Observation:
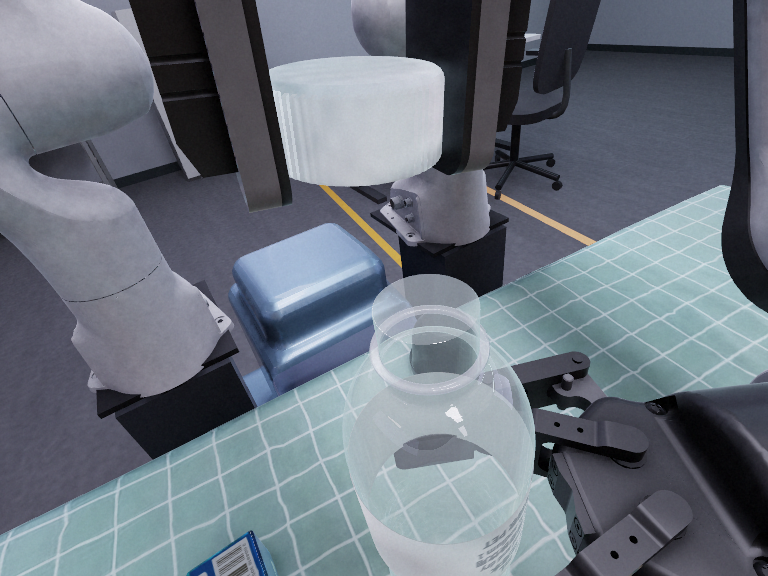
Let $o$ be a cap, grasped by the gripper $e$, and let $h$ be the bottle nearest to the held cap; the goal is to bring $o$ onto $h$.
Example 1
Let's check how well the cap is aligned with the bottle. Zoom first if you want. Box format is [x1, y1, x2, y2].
[190, 40, 600, 450]
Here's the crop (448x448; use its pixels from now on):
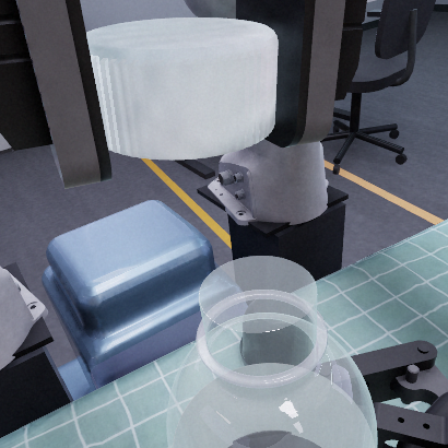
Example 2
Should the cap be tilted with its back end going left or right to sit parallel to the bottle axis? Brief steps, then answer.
Leading end at (183, 124)
10 mm back along its center line: (178, 59)
If it were straight, that would be at (172, 59)
The difference has a component of 6.4 px right
At about 6.5 px/mm, that's 6.4 / 6.5 = 1.0 mm
Its back end leans asin(1.0 / 10) = 6° that way, so its leading end points left
=> Left
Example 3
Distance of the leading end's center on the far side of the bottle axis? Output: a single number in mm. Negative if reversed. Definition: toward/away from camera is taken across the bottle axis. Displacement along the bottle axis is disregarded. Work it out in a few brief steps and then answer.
Leading end at (183, 124), bottle at (256, 289)
Gap along the axis ≈ 38.4 mm
Pushed straight on, it lands at (211, 296)
Its miss has a component of 1.4 px toward the camera
Scale that way ≈ 2.95 px/mm
Offset = 1.4 / 2.95 = 0.5 mm
=> -0.5
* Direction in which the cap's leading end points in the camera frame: [0.03, 0.79, 0.61]
